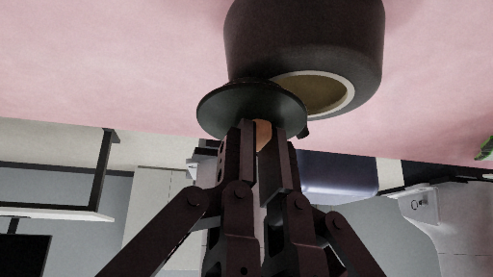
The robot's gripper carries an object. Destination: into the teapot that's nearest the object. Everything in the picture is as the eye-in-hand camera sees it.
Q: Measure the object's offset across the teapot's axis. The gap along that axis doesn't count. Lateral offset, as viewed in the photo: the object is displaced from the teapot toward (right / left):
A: Left
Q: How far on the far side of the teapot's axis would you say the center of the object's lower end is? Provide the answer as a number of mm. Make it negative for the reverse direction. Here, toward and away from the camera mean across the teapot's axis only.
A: -8.4
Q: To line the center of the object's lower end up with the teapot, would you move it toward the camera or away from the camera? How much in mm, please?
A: Away, 8.4 mm
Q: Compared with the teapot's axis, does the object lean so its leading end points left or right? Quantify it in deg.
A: Left, 1°
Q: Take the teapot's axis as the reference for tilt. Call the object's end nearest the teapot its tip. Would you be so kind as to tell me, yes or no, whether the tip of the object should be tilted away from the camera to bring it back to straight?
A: No
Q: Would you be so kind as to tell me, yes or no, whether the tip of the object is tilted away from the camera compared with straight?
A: Yes
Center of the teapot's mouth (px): (302, 98)
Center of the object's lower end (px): (252, 101)
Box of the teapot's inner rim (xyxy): [259, 74, 347, 116]
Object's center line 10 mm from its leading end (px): (251, 116)
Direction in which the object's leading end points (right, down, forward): [0.04, -0.88, 0.48]
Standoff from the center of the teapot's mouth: 5.9 mm
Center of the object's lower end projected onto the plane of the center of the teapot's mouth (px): (252, 92)
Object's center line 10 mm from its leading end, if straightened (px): (251, 117)
